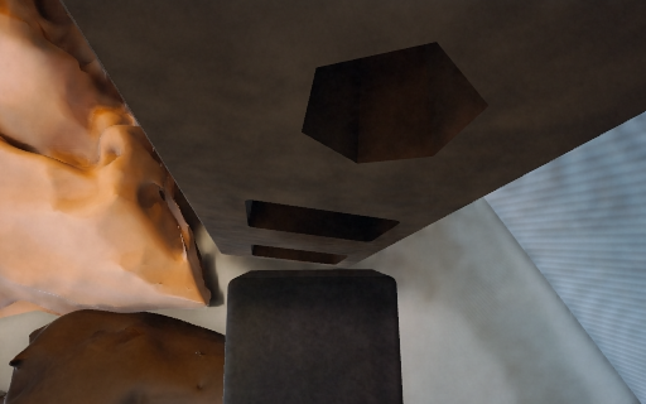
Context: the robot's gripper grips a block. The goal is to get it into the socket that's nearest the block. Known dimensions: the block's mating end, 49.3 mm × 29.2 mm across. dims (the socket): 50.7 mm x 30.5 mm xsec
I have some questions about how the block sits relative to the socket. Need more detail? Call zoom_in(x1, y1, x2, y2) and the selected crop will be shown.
zoom_in(120, 44, 480, 404)
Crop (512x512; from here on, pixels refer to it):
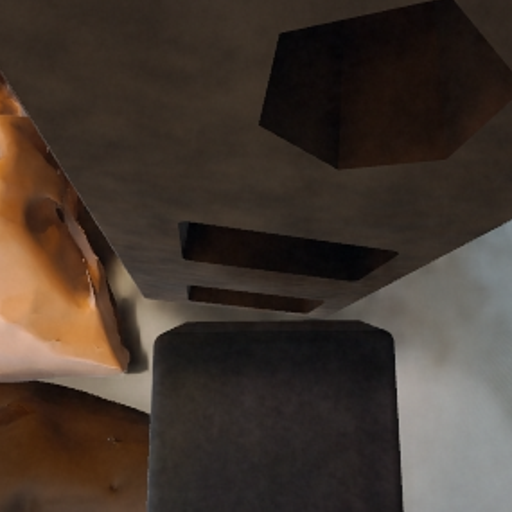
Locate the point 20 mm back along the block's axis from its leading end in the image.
[275, 414]
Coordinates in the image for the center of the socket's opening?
[282, 256]
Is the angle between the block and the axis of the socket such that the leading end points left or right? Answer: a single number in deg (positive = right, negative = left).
-5
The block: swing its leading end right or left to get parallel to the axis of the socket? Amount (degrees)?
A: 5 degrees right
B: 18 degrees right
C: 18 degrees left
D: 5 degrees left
A
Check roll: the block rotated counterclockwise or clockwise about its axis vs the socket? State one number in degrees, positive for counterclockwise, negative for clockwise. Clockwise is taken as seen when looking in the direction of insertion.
8
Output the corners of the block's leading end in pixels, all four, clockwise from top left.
[152, 332], [181, 321], [362, 318], [395, 328]
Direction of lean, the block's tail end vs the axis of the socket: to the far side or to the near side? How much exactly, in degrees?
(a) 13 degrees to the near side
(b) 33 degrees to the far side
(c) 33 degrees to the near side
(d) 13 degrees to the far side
d
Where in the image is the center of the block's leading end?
[274, 324]
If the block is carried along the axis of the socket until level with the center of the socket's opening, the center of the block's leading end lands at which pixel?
[280, 254]
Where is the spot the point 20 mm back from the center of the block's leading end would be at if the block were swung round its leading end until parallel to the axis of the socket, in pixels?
[266, 418]
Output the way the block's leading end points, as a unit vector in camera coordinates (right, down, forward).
[-0.01, -0.99, 0.15]
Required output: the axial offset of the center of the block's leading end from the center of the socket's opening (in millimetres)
17 mm
